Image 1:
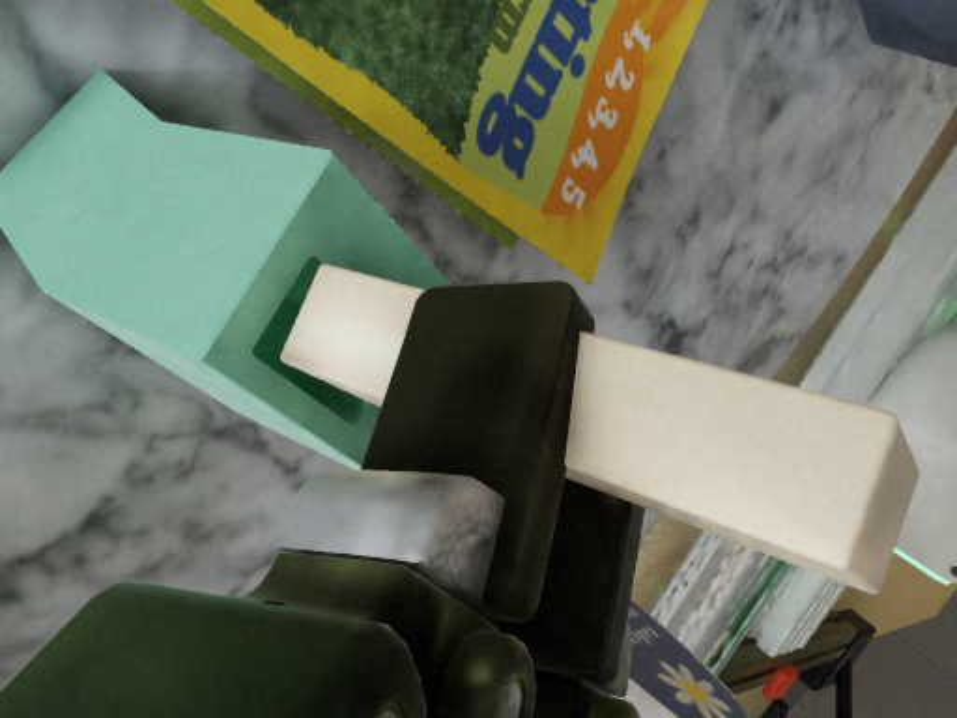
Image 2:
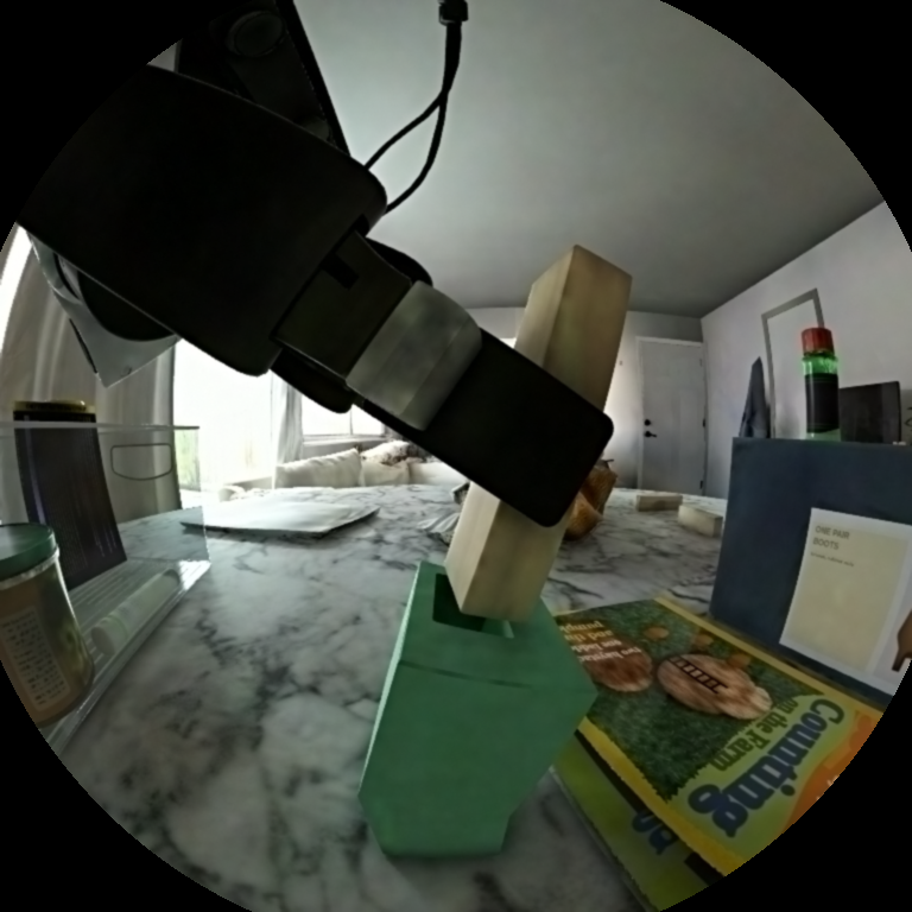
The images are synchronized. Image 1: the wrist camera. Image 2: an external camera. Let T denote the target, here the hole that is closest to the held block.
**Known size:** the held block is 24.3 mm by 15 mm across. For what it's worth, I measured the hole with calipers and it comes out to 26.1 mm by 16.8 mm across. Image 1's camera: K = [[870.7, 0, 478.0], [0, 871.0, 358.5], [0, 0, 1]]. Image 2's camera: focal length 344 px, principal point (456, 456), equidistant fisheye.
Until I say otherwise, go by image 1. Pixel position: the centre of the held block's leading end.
(351, 339)
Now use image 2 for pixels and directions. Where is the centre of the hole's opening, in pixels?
(470, 602)
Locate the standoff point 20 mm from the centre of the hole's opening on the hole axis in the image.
(497, 521)
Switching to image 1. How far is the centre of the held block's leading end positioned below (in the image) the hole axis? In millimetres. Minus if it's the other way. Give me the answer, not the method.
-1.9
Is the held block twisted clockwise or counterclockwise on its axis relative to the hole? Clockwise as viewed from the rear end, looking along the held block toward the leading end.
Counterclockwise
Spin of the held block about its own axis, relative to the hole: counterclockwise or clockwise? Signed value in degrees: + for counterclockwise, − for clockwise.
9
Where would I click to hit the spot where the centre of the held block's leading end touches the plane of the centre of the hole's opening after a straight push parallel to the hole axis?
(339, 334)
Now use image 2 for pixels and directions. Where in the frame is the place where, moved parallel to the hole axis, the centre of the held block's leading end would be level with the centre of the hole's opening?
(477, 603)
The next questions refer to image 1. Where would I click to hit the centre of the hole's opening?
(334, 345)
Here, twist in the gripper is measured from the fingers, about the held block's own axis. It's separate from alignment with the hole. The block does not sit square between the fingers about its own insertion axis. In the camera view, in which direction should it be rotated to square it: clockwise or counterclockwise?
Clockwise
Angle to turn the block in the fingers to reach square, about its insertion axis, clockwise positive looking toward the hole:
+11°
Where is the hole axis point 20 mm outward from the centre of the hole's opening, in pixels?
(430, 381)
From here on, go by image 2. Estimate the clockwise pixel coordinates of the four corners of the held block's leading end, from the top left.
(442, 564), (496, 576), (528, 624), (459, 614)
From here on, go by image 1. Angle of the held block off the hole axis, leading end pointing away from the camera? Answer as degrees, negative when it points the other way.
-1
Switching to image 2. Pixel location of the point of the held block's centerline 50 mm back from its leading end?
(552, 380)
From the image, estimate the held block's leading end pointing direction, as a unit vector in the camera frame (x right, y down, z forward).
[-0.31, 0.95, 0.04]
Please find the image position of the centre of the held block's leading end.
(481, 592)
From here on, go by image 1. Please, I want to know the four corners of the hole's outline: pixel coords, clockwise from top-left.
(312, 253), (405, 340), (354, 427), (250, 352)
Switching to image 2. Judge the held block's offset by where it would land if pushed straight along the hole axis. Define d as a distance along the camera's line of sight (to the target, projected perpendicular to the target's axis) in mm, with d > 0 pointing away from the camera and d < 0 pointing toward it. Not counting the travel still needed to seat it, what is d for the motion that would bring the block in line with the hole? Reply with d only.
-0.8
